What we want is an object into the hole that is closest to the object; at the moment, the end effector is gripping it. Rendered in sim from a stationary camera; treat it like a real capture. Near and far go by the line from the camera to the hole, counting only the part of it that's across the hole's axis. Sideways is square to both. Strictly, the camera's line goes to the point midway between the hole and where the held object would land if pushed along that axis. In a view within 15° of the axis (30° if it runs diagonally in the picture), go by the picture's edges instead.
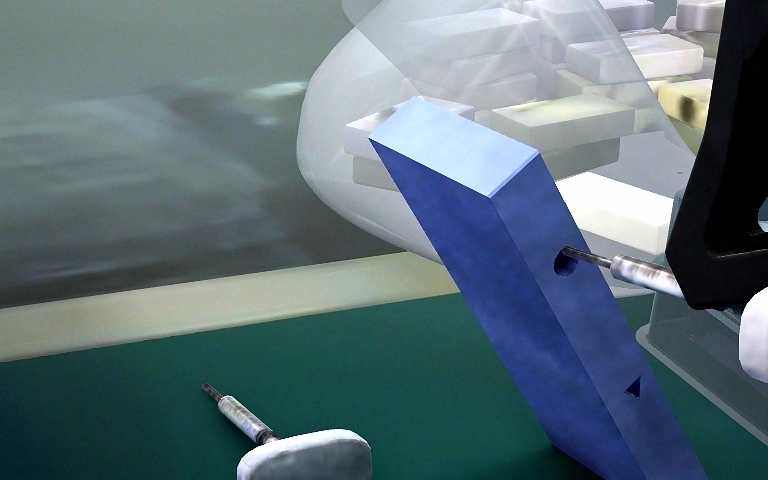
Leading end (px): (565, 250)
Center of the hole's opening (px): (566, 262)
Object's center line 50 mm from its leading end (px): (720, 297)
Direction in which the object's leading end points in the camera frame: [-0.54, -0.19, 0.82]
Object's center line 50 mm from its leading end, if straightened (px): (718, 328)
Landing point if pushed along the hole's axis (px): (556, 245)
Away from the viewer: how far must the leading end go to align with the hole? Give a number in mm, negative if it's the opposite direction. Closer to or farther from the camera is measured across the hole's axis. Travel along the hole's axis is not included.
5
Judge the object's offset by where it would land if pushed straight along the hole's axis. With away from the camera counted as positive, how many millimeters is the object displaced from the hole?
-5 mm
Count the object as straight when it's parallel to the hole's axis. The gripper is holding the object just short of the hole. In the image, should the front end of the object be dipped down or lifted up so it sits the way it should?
up
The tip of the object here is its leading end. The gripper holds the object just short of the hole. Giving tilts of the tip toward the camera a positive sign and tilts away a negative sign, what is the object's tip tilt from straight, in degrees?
-4°
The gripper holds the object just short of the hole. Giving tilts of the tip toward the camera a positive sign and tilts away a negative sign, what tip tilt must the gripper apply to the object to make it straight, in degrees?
+4°
